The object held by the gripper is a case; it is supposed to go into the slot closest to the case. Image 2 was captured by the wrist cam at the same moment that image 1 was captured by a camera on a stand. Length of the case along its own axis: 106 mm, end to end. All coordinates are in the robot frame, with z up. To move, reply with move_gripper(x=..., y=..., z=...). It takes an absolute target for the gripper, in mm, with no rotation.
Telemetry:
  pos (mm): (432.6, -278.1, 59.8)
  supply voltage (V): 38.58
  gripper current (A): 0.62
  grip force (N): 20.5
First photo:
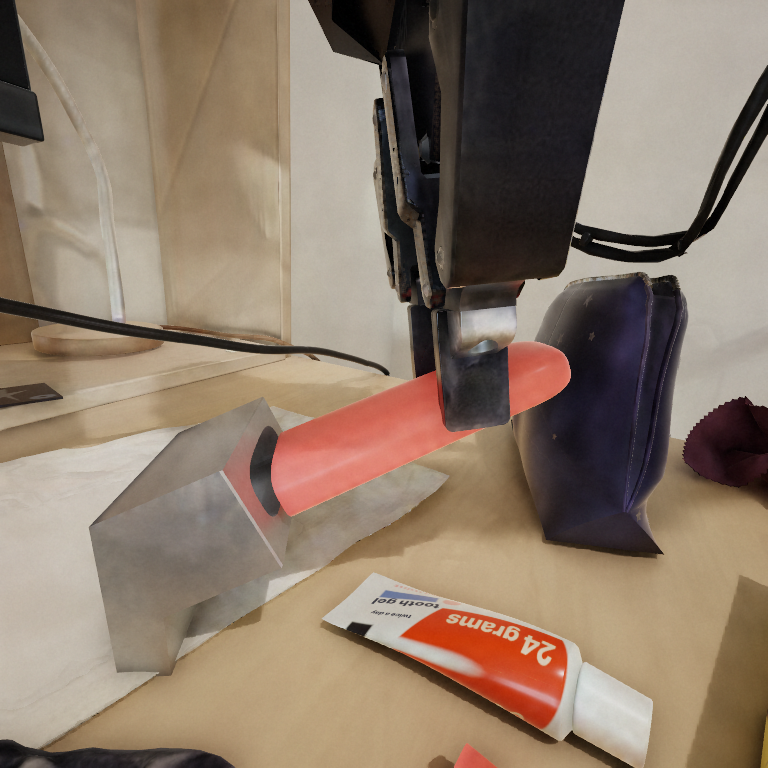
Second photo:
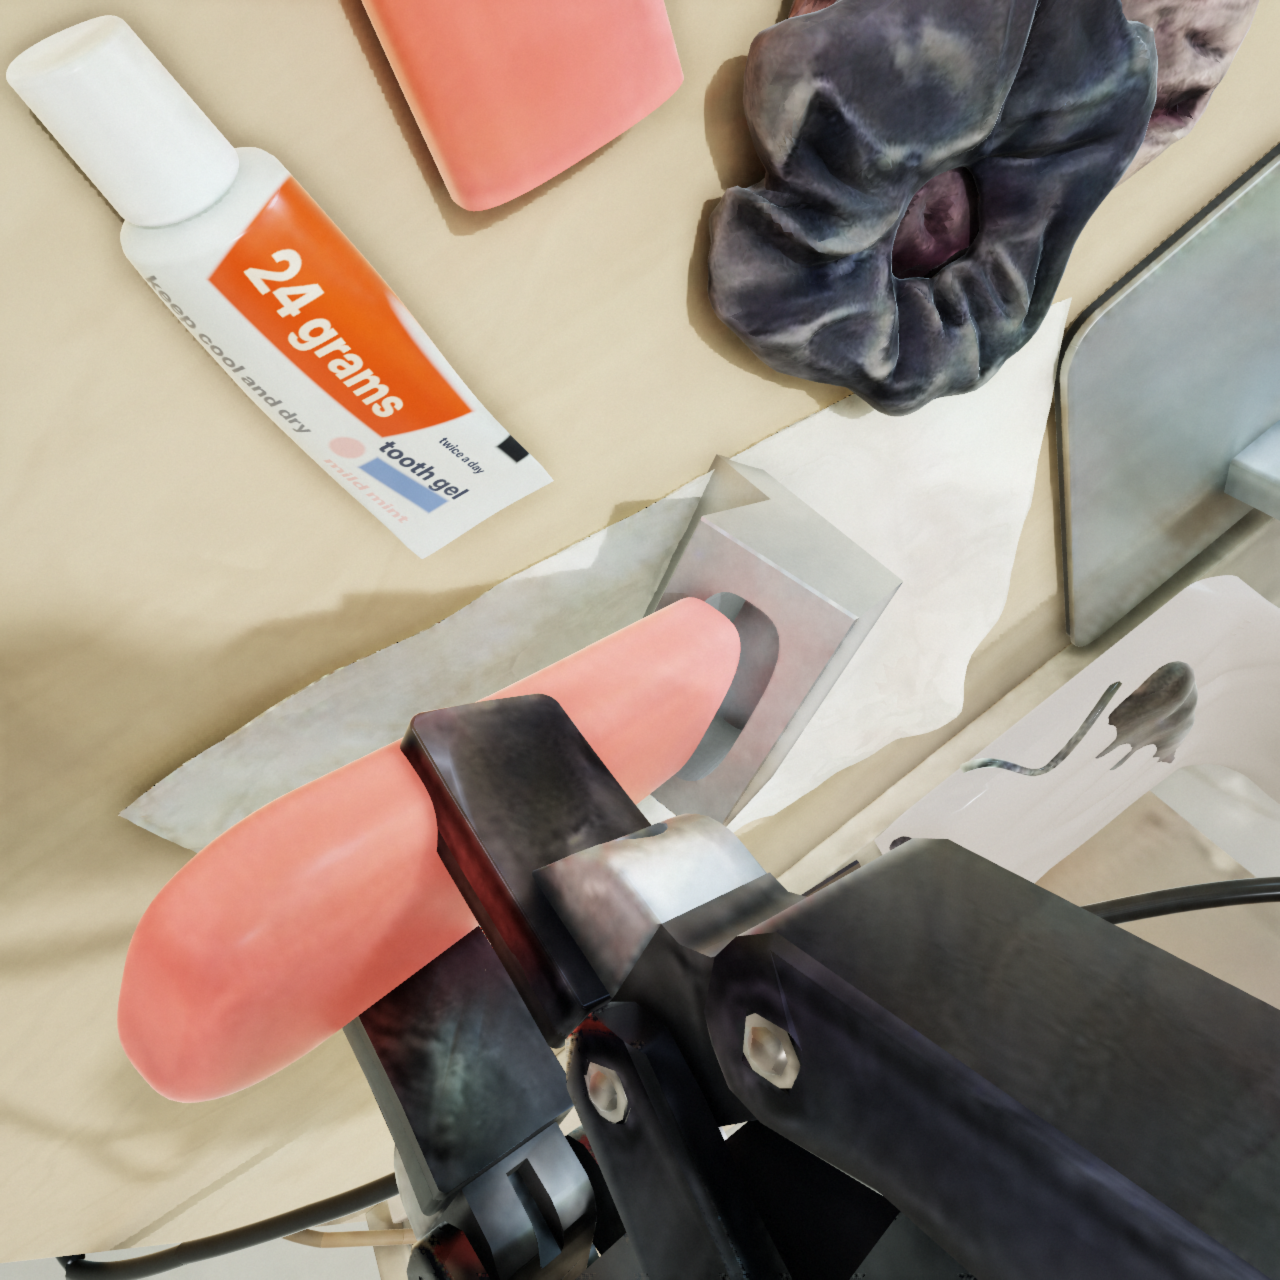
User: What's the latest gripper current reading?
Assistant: 0.62 A
